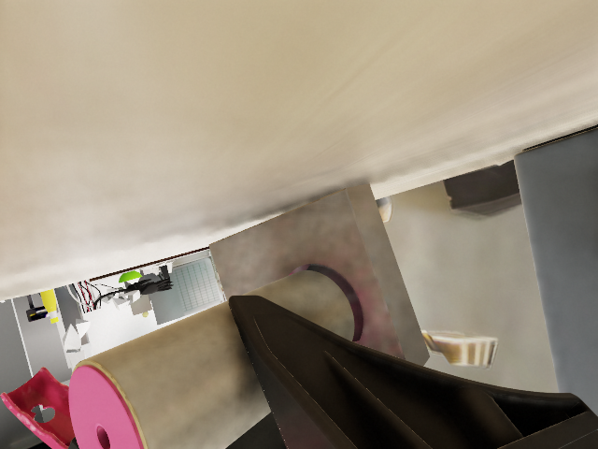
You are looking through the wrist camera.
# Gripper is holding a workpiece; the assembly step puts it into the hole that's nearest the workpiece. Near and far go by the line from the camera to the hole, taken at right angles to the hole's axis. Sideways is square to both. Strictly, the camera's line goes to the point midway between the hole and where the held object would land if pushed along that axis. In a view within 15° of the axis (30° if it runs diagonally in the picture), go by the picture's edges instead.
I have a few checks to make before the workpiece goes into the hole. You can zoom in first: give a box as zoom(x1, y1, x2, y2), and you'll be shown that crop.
zoom(20, 89, 380, 449)
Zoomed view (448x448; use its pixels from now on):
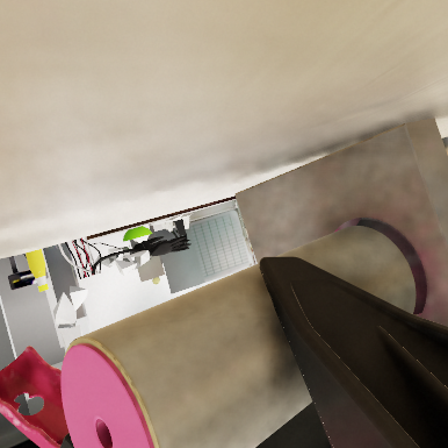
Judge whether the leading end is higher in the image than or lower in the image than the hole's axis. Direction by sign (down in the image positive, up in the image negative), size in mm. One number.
0
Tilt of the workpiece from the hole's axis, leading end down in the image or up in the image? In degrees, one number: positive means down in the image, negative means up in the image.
1
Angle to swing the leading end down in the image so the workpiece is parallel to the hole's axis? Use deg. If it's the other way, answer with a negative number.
-1
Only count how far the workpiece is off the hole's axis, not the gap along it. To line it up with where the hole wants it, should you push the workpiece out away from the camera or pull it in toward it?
Pull in
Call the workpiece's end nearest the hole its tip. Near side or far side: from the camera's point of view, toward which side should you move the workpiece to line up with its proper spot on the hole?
Near side
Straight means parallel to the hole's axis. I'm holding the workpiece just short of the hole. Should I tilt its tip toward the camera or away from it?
Away from the camera.
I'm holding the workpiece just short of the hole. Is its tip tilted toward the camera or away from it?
Toward the camera.
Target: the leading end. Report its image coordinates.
(367, 280)
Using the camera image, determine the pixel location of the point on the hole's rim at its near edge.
(414, 249)
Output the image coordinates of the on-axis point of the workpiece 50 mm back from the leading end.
(271, 337)
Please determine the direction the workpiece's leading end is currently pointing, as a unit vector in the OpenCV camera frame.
[0.60, -0.15, 0.78]
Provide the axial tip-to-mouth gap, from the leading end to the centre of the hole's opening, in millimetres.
1 mm
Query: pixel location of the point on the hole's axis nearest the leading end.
(370, 277)
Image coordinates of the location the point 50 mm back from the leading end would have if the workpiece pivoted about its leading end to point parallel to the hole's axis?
(275, 338)
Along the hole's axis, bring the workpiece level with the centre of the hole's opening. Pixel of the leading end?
(369, 279)
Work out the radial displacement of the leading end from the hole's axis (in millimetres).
2 mm
